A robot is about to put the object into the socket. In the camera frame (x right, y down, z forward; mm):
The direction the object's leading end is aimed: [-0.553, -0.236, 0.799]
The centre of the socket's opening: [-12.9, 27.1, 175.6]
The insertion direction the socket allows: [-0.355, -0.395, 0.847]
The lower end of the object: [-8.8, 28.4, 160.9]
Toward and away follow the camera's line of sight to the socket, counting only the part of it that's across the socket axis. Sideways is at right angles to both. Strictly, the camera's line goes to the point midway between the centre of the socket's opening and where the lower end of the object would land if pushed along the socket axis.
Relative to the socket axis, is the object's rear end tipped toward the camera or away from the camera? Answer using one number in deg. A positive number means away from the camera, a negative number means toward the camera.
-2

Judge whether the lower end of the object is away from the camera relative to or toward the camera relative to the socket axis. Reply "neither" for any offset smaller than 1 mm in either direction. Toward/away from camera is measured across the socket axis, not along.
Toward

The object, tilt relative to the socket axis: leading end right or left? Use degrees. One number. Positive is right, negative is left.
-15
